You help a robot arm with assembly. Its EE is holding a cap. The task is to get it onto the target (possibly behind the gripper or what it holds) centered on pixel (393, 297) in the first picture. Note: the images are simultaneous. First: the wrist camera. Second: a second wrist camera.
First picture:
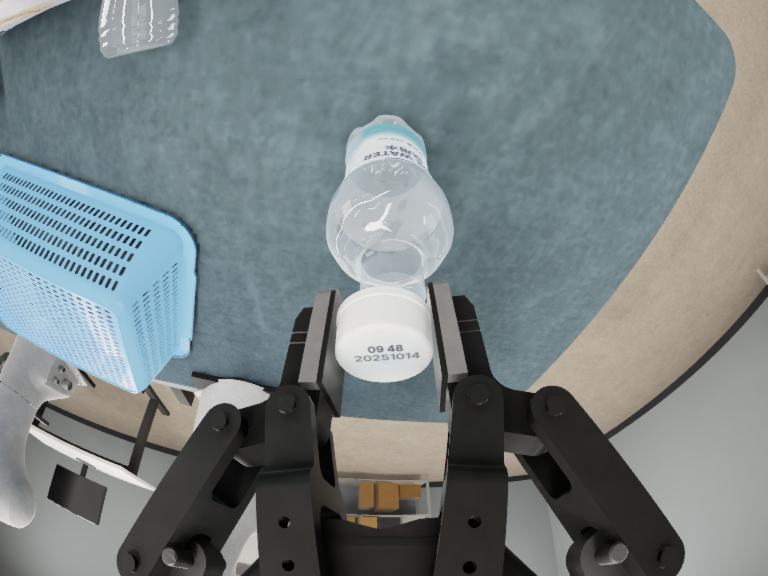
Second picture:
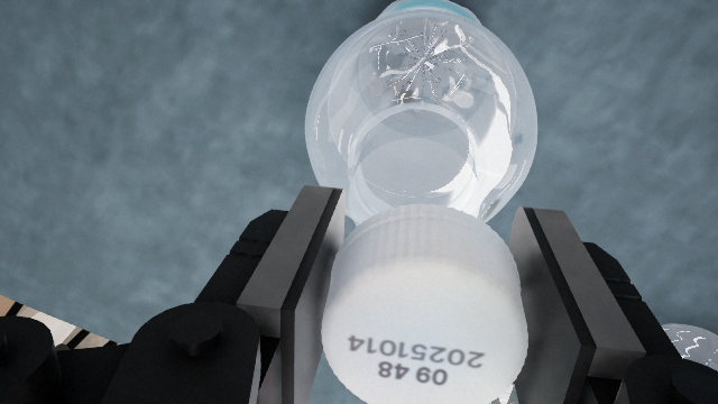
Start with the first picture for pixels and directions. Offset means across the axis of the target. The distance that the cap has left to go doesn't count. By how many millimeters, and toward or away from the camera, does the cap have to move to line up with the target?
7.0 mm away from the camera.
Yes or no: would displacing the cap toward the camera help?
No
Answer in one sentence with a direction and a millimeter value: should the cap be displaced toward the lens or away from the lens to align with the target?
It should be displaced 7.0 mm away from the lens.
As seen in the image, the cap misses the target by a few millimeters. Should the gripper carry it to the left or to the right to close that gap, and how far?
To the right, 3.4 mm
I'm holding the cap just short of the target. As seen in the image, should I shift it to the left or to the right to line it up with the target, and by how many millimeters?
To the right, 3.4 mm
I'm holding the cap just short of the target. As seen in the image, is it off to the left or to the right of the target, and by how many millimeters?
To the left, 3.4 mm
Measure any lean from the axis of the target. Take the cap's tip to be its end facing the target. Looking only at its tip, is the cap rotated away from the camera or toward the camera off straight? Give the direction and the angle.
Away from the camera, 2°
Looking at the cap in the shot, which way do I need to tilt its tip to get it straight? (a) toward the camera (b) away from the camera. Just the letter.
a
